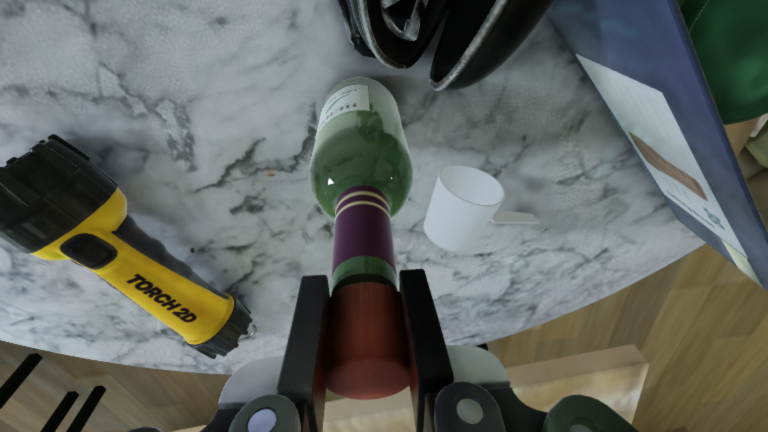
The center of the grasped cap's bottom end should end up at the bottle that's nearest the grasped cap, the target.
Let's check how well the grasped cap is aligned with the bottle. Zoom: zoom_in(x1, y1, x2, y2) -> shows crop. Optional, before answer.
zoom_in(300, 250, 460, 410)
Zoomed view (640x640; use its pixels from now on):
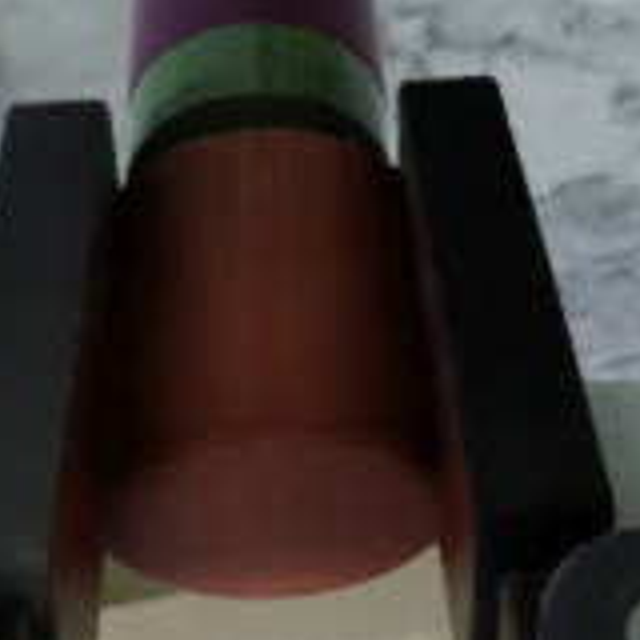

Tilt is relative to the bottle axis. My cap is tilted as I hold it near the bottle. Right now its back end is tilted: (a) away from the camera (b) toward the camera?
a

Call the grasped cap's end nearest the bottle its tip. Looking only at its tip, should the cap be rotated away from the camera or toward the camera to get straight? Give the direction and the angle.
Away from the camera, 4°

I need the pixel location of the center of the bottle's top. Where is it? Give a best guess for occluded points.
x=259, y=189

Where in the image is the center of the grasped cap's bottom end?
x=265, y=231

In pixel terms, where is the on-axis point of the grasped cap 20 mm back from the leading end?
x=274, y=493

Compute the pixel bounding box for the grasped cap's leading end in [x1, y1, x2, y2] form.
[103, 125, 424, 323]

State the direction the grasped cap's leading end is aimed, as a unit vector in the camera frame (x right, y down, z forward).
[-0.07, -0.63, 0.77]

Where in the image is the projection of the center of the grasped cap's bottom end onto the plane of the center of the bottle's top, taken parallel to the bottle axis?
x=264, y=187

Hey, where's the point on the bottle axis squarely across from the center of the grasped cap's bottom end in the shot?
x=260, y=233

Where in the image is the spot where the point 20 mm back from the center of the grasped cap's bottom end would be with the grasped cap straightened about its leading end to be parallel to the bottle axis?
x=272, y=482
